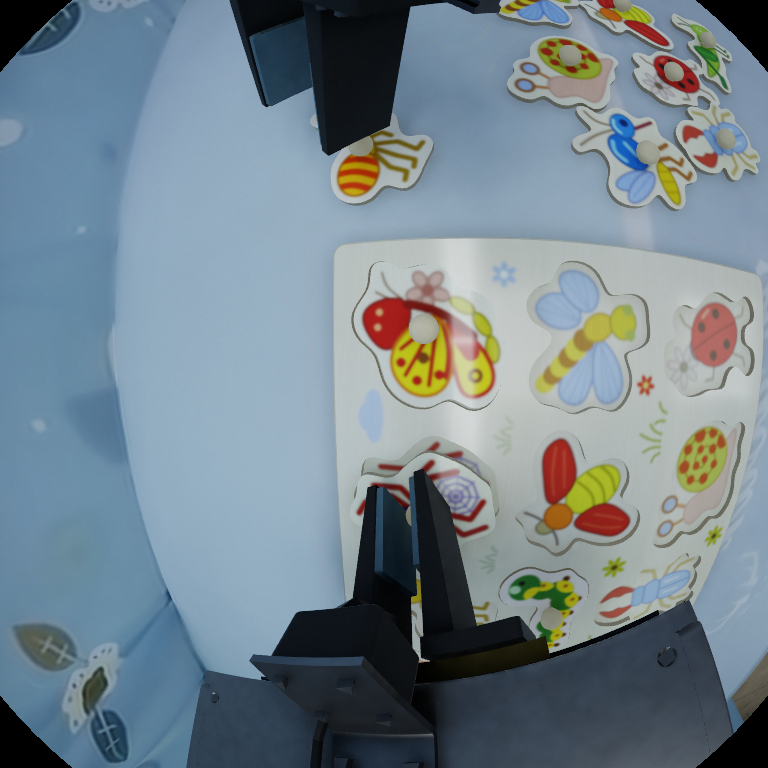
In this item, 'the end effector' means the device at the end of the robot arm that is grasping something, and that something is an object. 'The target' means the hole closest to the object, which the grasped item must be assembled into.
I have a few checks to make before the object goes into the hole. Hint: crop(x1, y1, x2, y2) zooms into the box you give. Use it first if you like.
crop(290, 370, 590, 670)
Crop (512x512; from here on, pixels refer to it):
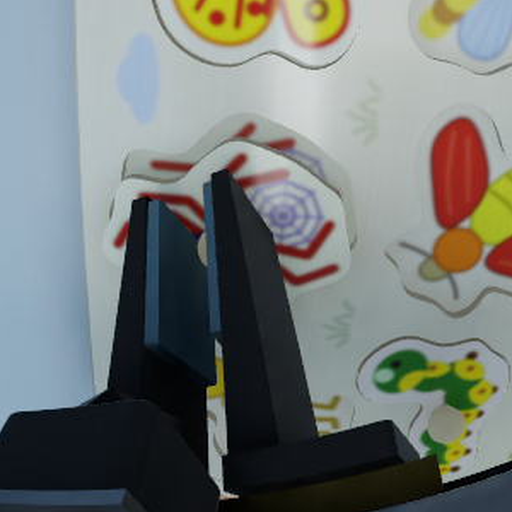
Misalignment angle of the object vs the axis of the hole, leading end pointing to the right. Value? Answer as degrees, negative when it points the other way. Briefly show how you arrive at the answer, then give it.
Leading end at [225, 245]
10 mm back along its center line: [219, 263]
If it were straight, that would be at [218, 263]
The difference has a component of 0.7 px to the right
At about 3.85 px/mm, that's 0.7 / 3.85 = 0.2 mm
Its back end leans asin(0.2 / 10) = 1° that way, so its leading end points to the left
=> -1
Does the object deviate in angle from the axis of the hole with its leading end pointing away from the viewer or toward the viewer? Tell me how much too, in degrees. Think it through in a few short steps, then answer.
Leading end at [225, 245]
10 mm back along its center line: [219, 263]
If it were straight, that would be at [218, 263]
The difference has a component of 0.6 px toward the viewer
At about 3.21 px/mm, that's 0.6 / 3.21 = 0.2 mm
Its back end leans asin(0.2 / 10) = 1° that way, so its leading end points away from the viewer
=> Away, 1 deg
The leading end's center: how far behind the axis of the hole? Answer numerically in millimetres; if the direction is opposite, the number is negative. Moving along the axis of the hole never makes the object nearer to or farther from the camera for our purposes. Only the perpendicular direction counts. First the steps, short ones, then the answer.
Leading end at [225, 245], hole at [229, 222]
Gap along the axis ≈ 2.0 mm
Pushed straight in, it lands at [226, 241]
Its miss has a component of 19.4 px away from the viewer
Scale that way ≈ 3.13 px/mm
Offset = 19.4 / 3.13 = 6.2 mm
=> +6.2
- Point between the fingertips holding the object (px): [205, 222]
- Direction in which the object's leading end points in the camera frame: [0.24, -0.12, 0.96]
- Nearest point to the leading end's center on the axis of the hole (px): [228, 225]
